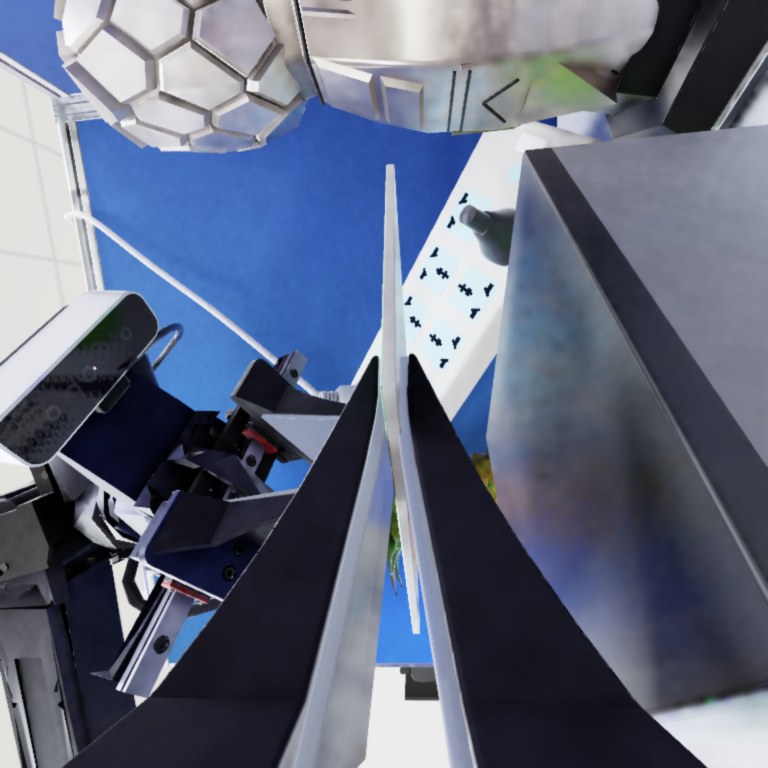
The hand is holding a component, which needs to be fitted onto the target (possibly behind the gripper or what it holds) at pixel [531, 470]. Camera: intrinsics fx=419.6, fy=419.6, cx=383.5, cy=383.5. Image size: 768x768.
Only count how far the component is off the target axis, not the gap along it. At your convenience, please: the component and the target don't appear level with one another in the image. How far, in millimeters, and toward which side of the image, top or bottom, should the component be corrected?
Toward the bottom, 21 mm

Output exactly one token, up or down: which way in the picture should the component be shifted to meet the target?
down

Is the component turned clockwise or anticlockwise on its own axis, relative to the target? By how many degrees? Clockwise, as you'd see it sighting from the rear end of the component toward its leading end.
Anticlockwise, 3°

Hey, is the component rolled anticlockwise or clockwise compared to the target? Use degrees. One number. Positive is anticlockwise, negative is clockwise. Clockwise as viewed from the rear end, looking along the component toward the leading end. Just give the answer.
3

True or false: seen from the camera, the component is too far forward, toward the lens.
True

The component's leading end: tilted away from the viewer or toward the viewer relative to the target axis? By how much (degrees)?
Away, 1°

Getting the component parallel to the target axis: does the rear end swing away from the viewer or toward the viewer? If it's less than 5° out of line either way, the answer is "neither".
neither

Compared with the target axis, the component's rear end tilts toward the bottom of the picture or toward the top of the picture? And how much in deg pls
0°

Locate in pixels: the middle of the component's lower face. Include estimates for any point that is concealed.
[407, 412]

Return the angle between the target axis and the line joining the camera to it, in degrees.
77°

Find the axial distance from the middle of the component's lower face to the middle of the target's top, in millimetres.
39 mm

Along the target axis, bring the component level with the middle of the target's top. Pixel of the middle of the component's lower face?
[531, 405]
